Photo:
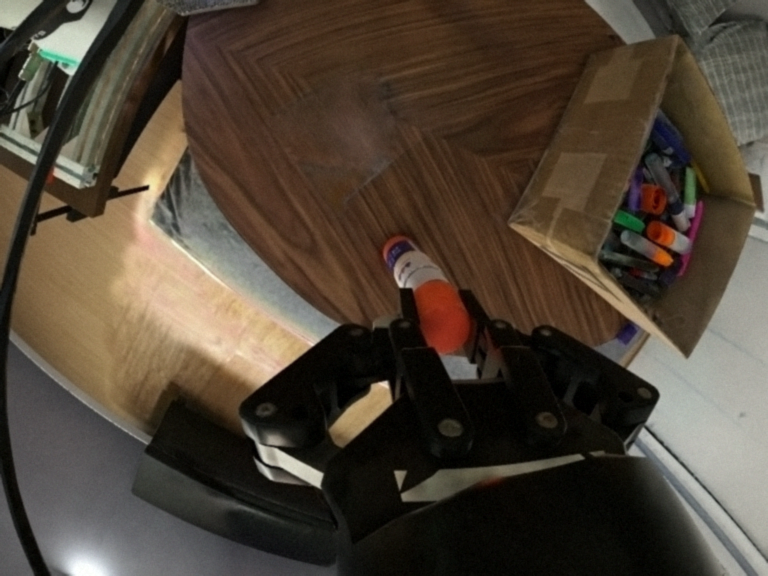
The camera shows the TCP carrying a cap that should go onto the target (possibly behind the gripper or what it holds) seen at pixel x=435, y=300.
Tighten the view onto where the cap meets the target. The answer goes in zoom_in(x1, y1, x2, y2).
zoom_in(380, 260, 480, 360)
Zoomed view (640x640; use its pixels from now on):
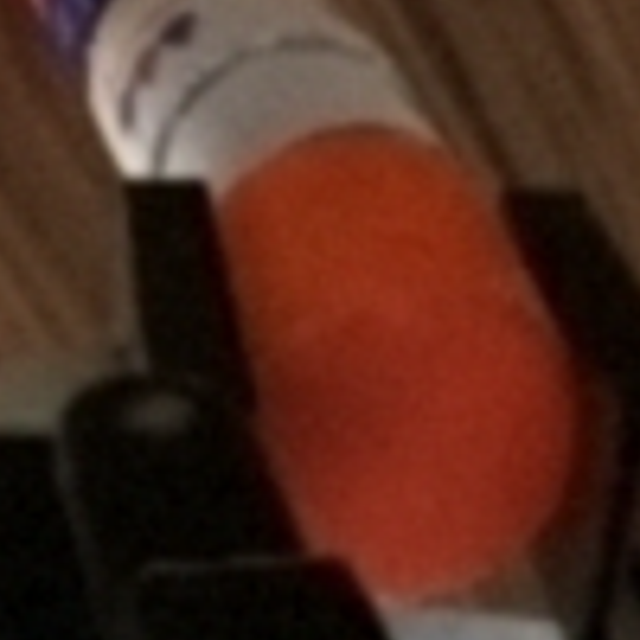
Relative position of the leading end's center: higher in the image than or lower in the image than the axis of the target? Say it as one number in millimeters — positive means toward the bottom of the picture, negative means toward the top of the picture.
1
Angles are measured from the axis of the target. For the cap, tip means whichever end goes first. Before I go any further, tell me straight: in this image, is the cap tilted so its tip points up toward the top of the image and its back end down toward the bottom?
Yes
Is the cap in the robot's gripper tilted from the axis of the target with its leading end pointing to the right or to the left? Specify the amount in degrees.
6° right
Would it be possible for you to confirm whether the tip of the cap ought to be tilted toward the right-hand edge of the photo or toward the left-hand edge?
It ought to be tilted toward the left-hand edge.
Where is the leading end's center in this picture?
(346, 286)
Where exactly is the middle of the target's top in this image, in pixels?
(352, 259)
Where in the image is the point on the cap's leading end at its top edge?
(357, 132)
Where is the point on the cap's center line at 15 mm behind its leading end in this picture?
(380, 380)
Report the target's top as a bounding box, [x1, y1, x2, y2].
[212, 123, 487, 389]
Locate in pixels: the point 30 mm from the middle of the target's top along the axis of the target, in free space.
(473, 429)
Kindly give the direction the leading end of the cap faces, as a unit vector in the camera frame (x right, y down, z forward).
[-0.04, -0.42, 0.91]
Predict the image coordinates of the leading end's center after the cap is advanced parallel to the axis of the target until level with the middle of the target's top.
(333, 267)
